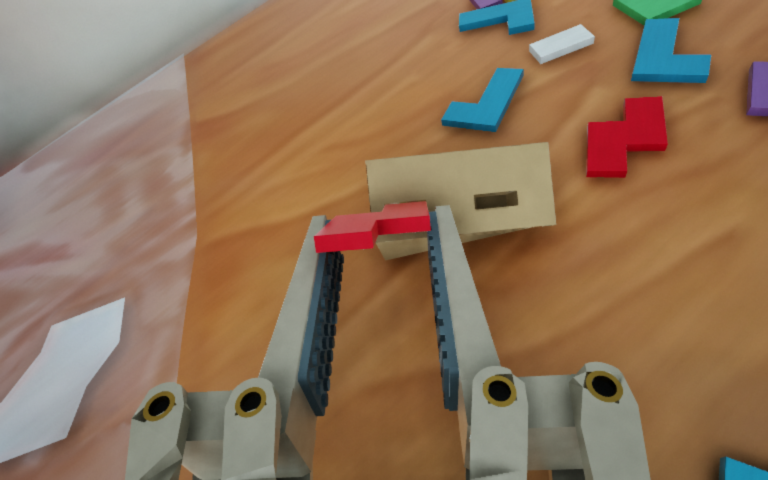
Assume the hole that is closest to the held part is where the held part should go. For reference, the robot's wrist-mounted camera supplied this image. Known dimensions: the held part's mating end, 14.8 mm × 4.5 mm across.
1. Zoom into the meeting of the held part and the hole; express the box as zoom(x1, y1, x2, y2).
zoom(360, 130, 470, 240)
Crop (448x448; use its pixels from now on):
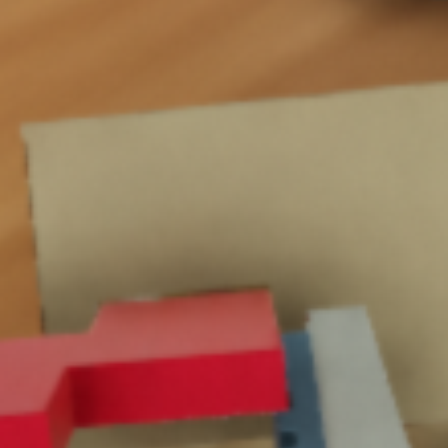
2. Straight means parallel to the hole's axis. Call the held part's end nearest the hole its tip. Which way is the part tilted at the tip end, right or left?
Right
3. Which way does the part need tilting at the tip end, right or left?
Left
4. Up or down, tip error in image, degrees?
Up 13°
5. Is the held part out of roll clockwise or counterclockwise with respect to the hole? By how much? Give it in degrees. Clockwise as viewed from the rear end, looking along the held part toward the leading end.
clockwise, 1 deg
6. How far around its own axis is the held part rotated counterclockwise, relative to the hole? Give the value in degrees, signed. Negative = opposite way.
-1
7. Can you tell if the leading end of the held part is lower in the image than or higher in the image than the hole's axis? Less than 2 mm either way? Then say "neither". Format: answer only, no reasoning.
neither
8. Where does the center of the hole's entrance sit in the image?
(184, 322)
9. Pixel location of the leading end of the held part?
(186, 322)
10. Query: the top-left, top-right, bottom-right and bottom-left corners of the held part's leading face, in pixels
(100, 304), (269, 289), (272, 340), (105, 354)
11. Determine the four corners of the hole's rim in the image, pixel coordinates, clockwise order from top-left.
(93, 301), (269, 283), (275, 344), (99, 362)
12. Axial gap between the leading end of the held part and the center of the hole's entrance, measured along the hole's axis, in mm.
Unclear when looking along the axis: probably 0 to 14 mm. A look from the side would settle it.
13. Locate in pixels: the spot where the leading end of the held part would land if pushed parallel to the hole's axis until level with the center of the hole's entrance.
(185, 323)
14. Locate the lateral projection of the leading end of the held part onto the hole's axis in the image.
(185, 320)
